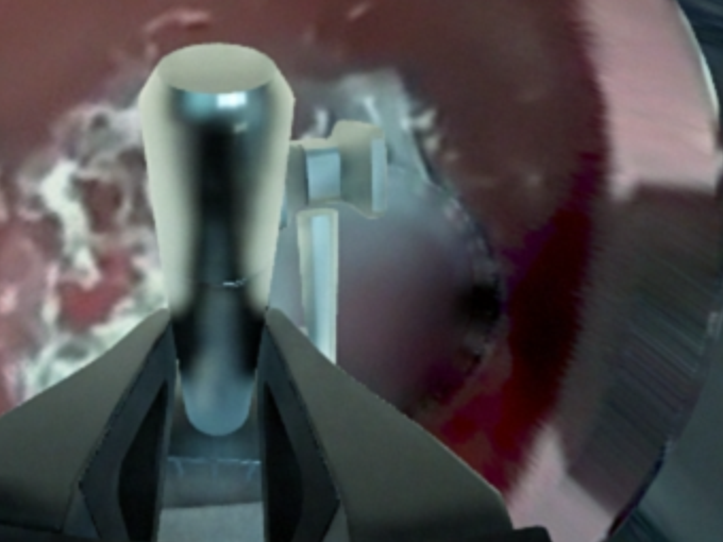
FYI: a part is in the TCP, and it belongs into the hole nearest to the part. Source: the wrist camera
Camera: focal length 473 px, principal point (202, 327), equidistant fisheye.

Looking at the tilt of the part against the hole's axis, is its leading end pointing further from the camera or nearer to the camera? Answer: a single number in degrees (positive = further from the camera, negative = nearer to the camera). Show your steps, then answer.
If it were straight, the part would be seen about 21° from end-on
It's seen about 18° from end-on
Its tail end leans 21 - 18 = 3° nearer to the camera, so its leading end points further from the camera
So: 3
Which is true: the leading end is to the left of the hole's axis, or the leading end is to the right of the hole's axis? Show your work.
Leading end at (217, 446), hole at (225, 468)
Gap along the axis ≈ 22.0 mm
Pushed straight in, it lands at (216, 466)
Its miss has a component of 9.0 px to the left
Scale that way ≈ 2.52 px/mm
Offset = 9.0 / 2.52 = 3.6 mm
So: left
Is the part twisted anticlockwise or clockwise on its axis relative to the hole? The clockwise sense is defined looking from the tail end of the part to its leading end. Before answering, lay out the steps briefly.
Across its leading end, its midline runs from (152, 442) to (282, 450)
Matched to the hole, that would run from (151, 451) to (282, 440)
So it's rolled about 9° clockwise
So: clockwise
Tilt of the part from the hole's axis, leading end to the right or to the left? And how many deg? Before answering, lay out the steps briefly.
Leading end at (217, 446)
50 mm back along its center line: (217, 387)
If it were straight, that would be at (221, 377)
The difference has a component of 3.1 px to the left
At about 3.84 px/mm, that's 3.1 / 3.84 = 0.8 mm
Its tail end leans asin(0.8 / 50) = 1° that way, so its leading end points to the right
So: 1° right
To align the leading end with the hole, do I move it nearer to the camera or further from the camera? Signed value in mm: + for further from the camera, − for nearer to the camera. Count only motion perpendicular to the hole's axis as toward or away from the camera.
-0.3
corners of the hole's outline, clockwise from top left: (157, 437), (285, 427), (296, 498), (159, 509)
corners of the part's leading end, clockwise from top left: (156, 410), (283, 418), (282, 483), (148, 474)
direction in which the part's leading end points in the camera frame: [0.03, 0.54, 0.84]
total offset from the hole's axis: 3.6 mm
